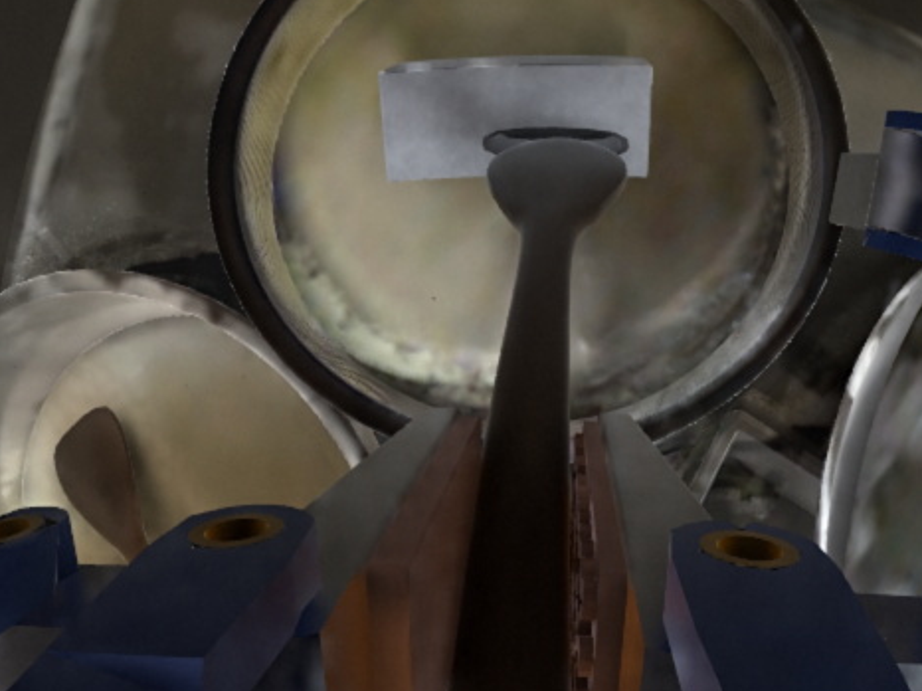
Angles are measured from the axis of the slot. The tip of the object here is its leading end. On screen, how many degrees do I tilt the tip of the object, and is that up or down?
5°, down
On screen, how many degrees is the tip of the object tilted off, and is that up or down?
5°, up
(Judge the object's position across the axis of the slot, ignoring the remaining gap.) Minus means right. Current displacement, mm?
-2 mm
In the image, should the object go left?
Yes
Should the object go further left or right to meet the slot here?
left
